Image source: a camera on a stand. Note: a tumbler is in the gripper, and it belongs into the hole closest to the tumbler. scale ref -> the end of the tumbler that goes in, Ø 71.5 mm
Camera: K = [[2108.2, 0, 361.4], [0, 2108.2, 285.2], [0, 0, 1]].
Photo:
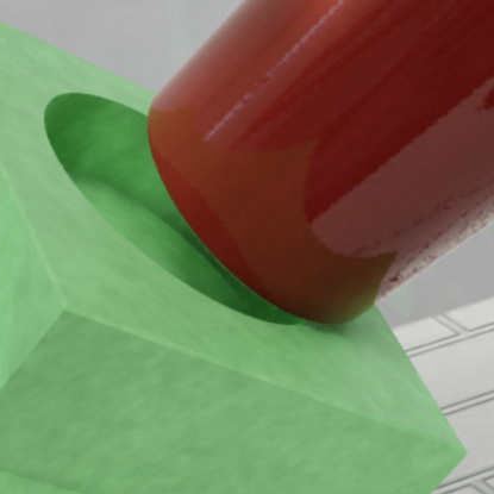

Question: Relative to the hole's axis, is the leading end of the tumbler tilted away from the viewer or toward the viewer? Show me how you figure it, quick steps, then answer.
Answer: If it were straight, the tumbler would be seen about 71° from end-on
It's seen about 64° from end-on
Its back end leans 71 - 64 = 7° toward the viewer, so its leading end points away from the viewer
Answer: away
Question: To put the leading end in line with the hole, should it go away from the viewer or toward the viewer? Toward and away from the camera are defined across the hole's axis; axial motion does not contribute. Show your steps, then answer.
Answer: Leading end at (258, 205), hole at (185, 206)
Gap along the axis ≈ 7.3 mm
Pushed straight in, it lands at (239, 228)
Its miss has a component of 16.2 px away from the viewer
Scale that way ≈ 1.49 px/mm
Offset = 16.2 / 1.49 = 10.9 mm
Answer: toward
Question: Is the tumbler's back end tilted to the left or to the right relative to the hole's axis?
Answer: right
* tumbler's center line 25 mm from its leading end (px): (332, 139)
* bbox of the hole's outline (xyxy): [45, 92, 320, 324]
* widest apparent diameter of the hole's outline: 340 px
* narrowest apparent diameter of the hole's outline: 117 px
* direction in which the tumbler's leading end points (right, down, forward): [-0.69, 0.57, 0.43]
